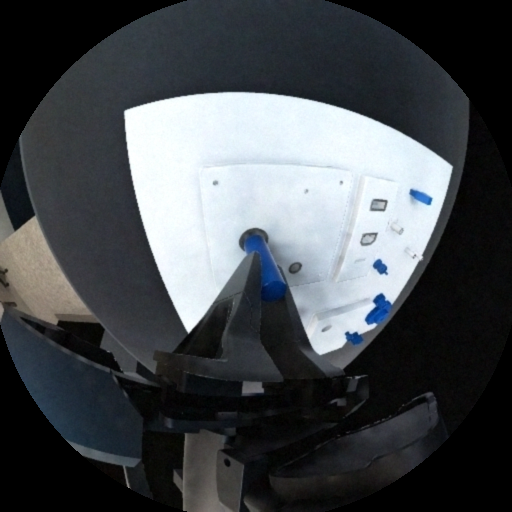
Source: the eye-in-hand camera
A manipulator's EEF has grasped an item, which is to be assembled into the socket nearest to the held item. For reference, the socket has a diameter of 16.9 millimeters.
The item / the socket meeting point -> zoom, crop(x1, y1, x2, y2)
crop(210, 210, 310, 310)
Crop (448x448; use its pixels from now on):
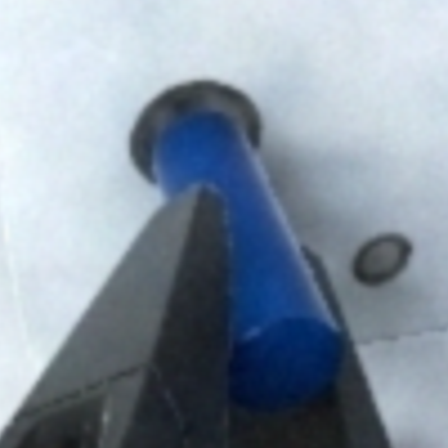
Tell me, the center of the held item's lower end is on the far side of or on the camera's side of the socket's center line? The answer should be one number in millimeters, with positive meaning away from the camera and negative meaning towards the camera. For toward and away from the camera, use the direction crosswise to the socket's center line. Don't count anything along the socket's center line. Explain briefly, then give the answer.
Leading end at [199, 151], socket at [196, 140]
Gap along the axis ≈ 0.7 mm
Pushed straight in, it lands at [198, 149]
Its miss has a component of 9.5 px away from the camera
Scale that way ≈ 5.05 px/mm
Offset = 9.5 / 5.05 = 1.9 mm
=> 1.9
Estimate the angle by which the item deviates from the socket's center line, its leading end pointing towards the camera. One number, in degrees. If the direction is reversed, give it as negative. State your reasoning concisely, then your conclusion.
If it were straight, the item would be seen about 34° from end-on
It's seen about 34° from end-on
Its tail end leans 34 - 34 = 0°
=> 0
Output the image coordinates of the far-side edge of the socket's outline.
[211, 180]
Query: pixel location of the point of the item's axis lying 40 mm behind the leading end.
[261, 317]
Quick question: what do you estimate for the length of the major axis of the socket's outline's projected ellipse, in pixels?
104 px
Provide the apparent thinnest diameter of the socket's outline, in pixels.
87 px
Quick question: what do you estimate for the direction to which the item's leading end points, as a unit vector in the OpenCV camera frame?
[-0.20, -0.57, 0.79]
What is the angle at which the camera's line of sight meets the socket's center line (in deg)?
33°
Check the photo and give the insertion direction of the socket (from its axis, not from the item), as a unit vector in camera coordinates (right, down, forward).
[-0.20, -0.58, 0.79]
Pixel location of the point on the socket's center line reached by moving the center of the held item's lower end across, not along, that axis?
[196, 142]
